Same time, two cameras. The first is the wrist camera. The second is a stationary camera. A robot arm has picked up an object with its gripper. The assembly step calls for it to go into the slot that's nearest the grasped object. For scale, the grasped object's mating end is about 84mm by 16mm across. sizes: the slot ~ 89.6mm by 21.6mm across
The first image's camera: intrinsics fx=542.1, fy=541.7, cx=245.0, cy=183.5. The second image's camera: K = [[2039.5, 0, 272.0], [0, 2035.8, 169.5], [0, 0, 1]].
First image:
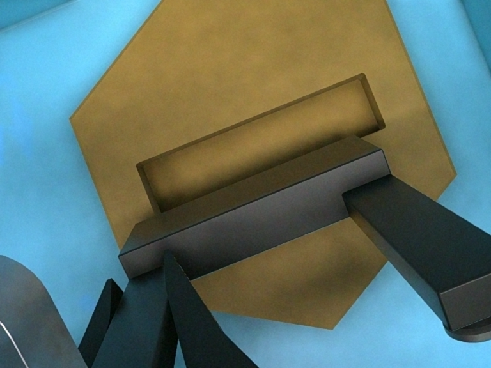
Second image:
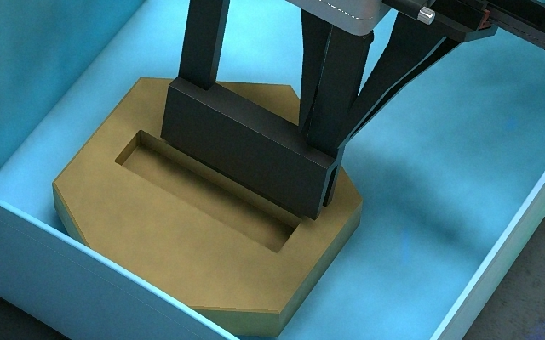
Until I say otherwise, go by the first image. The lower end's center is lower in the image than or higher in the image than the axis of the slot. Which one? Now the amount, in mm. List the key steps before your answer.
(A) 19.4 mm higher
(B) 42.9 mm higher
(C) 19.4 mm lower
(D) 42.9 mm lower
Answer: Lower end at (252, 199), slot at (259, 146)
Gap along the axis ≈ 3.7 mm
Pushed straight in, it lands at (252, 199)
Its miss has a component of 53.3 px down in the image
Scale that way ≈ 2.75 px/mm
Offset = 53.3 / 2.75 = 19.4 mm
=> C
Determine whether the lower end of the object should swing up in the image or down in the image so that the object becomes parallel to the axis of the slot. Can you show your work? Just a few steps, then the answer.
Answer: Lower end at (252, 199)
50 mm back along its center line: (262, 243)
If it were straight, that would be at (244, 203)
The difference has a component of 40.9 px down in the image
At about 3.78 px/mm, that's 40.9 / 3.78 = 10.8 mm
Its top leans asin(10.8 / 50) = 12° that way, so its lower end points up in the image
=> down
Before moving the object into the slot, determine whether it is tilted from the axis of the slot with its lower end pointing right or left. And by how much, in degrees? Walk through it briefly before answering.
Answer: Lower end at (252, 199)
50 mm back along its center line: (262, 243)
If it were straight, that would be at (244, 203)
The difference has a component of 18.0 px right
At about 3.78 px/mm, that's 18.0 / 3.78 = 4.8 mm
Its top leans asin(4.8 / 50) = 6° that way, so its lower end points left
=> 6° left
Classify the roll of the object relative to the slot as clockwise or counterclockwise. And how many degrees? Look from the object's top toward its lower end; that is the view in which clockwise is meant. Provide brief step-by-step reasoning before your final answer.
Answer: Across its lower end, its midline runs from (143, 243) to (362, 154)
Matched to the slot, that would run from (143, 242) to (362, 155)
So it's rolled about 1° counterclockwise
=> 1° counterclockwise
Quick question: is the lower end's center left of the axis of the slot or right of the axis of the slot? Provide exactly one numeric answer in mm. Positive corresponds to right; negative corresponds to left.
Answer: -2.5
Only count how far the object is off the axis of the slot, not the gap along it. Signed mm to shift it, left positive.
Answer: -2.5 mm
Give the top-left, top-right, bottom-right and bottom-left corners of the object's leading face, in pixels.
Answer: (134, 223), (354, 134), (369, 175), (152, 263)
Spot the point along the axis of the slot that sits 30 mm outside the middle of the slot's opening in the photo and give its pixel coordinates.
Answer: (256, 138)
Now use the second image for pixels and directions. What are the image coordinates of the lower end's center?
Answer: (245, 169)
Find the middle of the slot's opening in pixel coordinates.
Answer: (207, 190)
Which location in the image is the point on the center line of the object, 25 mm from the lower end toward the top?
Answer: (252, 131)
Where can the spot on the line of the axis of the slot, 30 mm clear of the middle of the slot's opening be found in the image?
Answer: (207, 154)
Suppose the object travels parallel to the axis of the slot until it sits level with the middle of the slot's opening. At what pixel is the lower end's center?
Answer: (245, 173)
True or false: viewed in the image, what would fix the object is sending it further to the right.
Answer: False
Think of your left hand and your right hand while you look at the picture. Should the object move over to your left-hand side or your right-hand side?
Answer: It should move over to the left-hand side.
